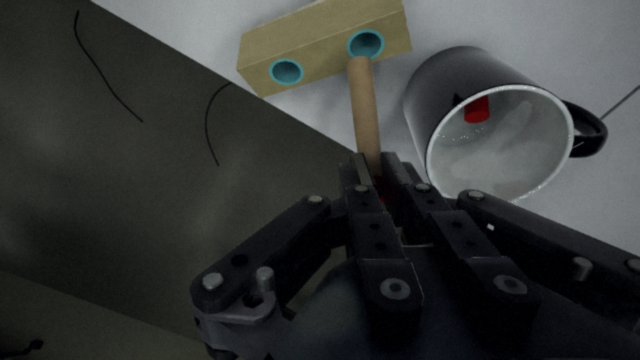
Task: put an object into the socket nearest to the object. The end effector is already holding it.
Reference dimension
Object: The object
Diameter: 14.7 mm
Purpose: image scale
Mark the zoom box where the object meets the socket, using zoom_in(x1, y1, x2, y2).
zoom_in(280, 20, 430, 170)
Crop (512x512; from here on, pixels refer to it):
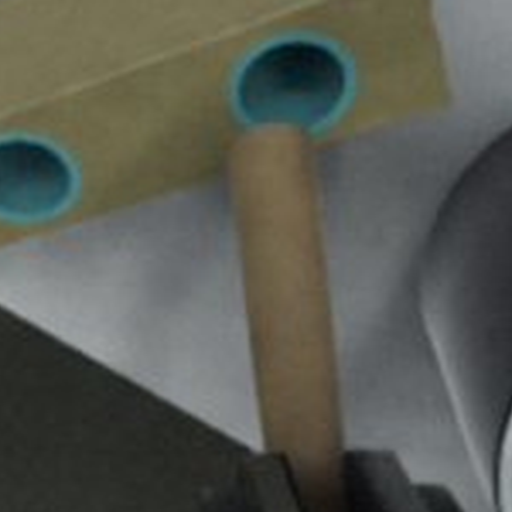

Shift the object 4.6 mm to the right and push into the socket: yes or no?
No. Tilt the object's rear end 6° nearer to the camera, pivoting on its leading end. Then make that move, and guide it straight in.
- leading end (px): [271, 153]
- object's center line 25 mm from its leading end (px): [284, 274]
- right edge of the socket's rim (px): [344, 79]
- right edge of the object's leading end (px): [313, 146]
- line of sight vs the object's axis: 49°
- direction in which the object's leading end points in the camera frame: [-0.04, -0.92, 0.38]
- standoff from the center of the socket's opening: 15.5 mm
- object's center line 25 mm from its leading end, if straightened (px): [280, 264]
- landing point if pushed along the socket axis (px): [265, 92]
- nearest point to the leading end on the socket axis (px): [298, 149]
